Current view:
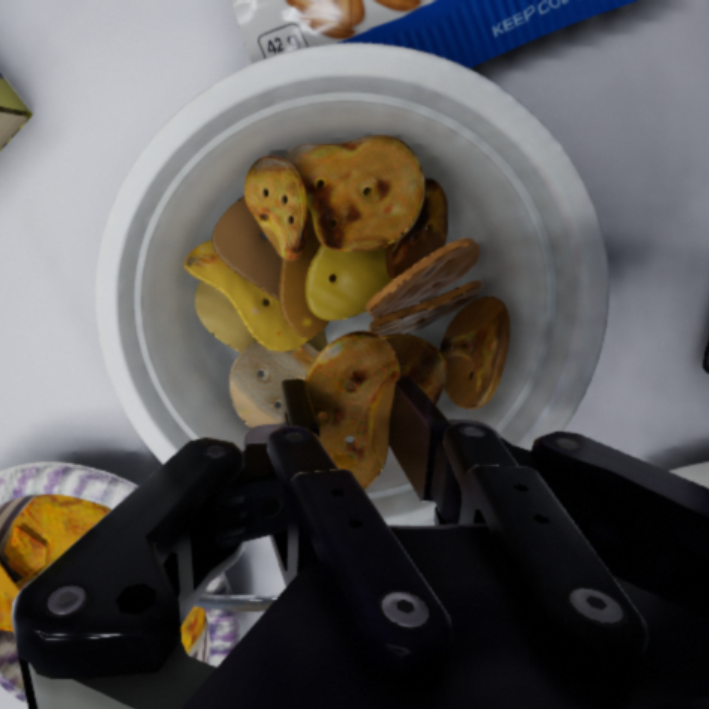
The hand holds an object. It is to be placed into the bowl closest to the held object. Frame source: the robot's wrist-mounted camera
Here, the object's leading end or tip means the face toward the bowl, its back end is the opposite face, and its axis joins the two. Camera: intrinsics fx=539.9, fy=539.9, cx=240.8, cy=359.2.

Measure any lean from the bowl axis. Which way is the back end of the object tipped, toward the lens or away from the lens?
Away from the lens

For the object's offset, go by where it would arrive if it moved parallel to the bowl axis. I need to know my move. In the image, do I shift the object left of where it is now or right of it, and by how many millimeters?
Left of it, 7.7 mm

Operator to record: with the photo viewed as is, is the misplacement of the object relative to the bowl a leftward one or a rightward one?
Rightward

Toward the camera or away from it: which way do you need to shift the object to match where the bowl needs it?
Toward

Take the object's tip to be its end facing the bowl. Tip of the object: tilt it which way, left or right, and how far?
7° to the right

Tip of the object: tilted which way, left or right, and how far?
7° to the left
